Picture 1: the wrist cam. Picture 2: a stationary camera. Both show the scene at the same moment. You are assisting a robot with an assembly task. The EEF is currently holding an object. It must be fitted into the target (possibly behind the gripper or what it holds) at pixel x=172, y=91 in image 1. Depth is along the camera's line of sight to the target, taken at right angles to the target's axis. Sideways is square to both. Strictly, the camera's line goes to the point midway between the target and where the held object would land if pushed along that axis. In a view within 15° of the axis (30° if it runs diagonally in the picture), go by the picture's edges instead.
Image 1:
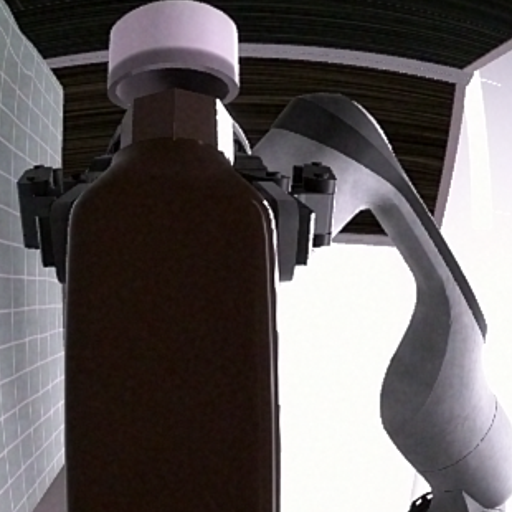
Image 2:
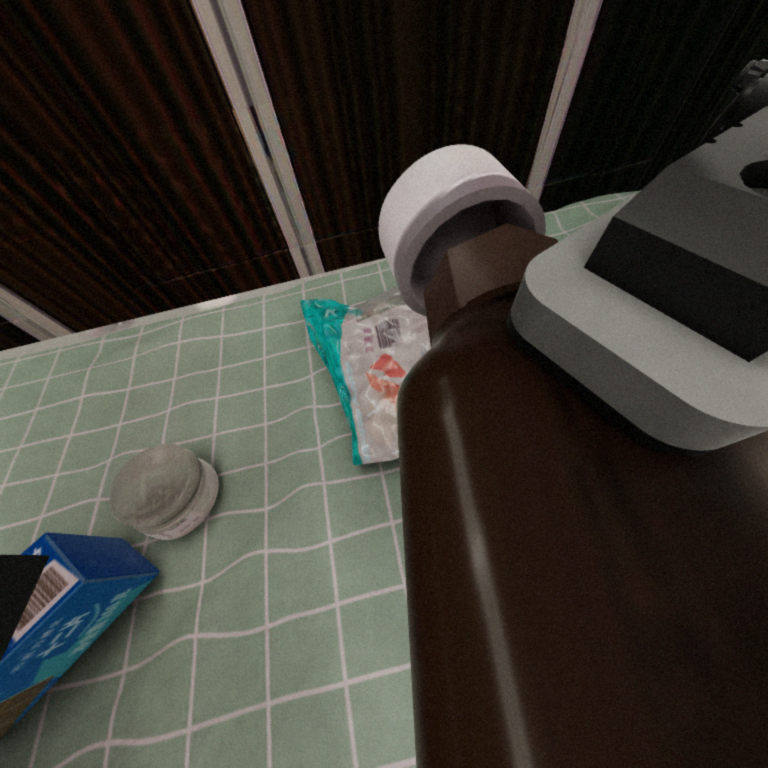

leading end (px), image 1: [176, 118]
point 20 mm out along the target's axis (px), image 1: [173, 155]
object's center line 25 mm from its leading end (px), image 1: [176, 196]
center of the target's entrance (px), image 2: [471, 266]
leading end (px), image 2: [489, 286]
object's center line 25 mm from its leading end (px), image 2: [516, 377]
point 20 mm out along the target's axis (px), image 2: [509, 323]
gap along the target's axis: 9 mm
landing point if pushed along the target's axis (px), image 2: [474, 263]
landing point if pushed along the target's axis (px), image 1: [175, 91]
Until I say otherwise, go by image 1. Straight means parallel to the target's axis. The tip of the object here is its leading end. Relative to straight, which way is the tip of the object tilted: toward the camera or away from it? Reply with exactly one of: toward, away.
away
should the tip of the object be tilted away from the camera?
no
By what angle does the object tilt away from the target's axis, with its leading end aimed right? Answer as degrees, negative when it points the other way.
1
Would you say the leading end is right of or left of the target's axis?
right
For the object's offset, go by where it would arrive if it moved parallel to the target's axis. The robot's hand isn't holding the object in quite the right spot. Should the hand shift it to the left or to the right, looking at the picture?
It should shift it to the left.
